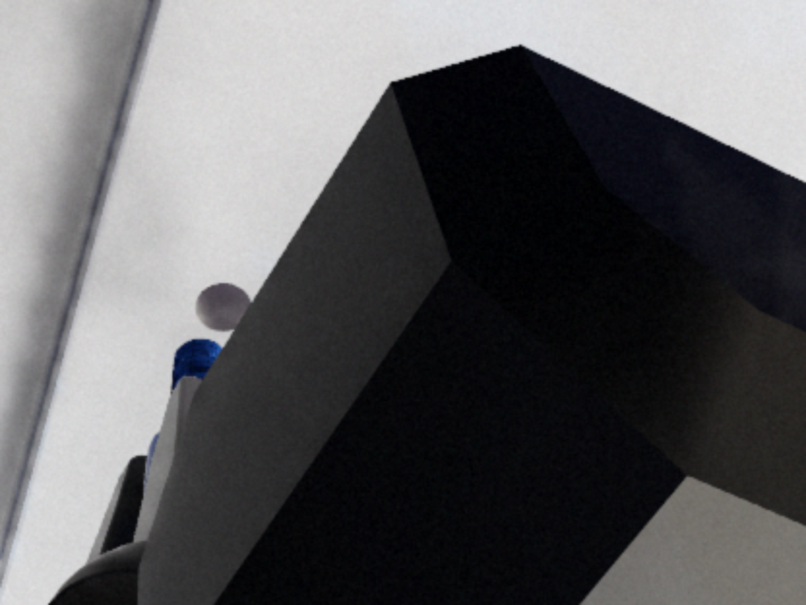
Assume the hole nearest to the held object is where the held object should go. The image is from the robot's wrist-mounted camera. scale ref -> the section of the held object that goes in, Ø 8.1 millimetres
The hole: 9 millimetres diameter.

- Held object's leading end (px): x=200, y=358
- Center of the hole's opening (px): x=223, y=307
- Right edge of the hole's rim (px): x=251, y=306
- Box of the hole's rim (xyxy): [195, 283, 251, 331]
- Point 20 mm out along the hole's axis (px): x=228, y=388
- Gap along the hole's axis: 0.014 m
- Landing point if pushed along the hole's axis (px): x=198, y=304

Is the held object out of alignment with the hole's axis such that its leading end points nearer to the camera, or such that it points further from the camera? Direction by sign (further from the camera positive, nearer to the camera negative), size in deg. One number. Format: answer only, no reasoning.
-1

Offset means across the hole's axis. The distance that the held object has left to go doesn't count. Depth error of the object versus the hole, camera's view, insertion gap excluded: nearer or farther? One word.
nearer

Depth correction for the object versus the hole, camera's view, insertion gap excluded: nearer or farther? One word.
farther
